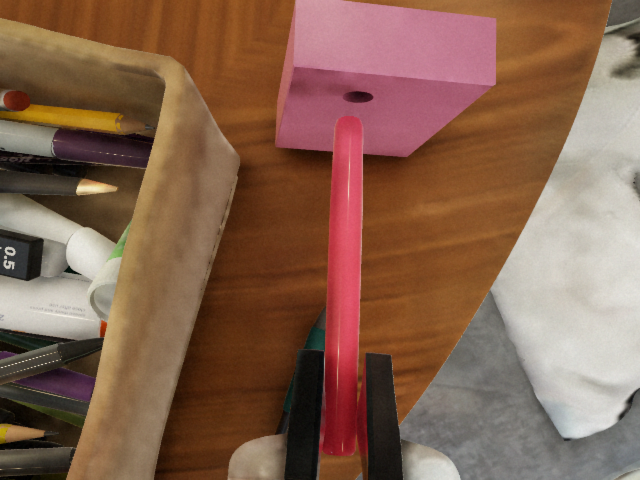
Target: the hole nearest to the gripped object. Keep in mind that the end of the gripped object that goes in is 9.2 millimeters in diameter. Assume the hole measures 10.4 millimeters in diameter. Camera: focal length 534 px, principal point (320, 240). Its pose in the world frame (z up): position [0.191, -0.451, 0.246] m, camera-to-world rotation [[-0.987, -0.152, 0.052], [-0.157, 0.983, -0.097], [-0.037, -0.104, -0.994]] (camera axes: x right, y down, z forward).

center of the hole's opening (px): (357, 97)
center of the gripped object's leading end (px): (349, 119)
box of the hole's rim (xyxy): [342, 91, 373, 102]
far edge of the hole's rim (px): (357, 102)
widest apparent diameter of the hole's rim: 32 px
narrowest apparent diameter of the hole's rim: 11 px
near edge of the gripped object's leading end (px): (349, 112)
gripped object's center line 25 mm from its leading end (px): (346, 194)
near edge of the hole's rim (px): (358, 91)
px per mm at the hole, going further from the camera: 1.1
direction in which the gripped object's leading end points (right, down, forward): [0.04, -0.96, 0.27]
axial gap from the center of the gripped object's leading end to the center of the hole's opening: 10 mm
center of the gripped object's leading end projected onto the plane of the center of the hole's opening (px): (350, 86)
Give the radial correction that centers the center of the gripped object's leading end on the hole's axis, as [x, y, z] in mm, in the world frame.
[-2.7, -0.3, -8.8]
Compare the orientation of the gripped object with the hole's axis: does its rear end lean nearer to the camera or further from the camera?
nearer
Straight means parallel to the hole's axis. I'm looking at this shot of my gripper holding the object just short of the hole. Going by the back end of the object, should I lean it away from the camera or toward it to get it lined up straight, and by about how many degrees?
Away from the camera, 10°
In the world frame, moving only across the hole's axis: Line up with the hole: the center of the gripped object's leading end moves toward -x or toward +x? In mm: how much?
3 mm -x
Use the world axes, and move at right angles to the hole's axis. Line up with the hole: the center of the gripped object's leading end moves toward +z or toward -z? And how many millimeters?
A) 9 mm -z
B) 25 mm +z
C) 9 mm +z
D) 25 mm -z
A
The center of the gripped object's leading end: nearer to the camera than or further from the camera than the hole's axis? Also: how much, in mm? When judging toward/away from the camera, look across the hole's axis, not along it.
9 mm nearer
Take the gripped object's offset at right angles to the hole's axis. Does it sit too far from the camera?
No.
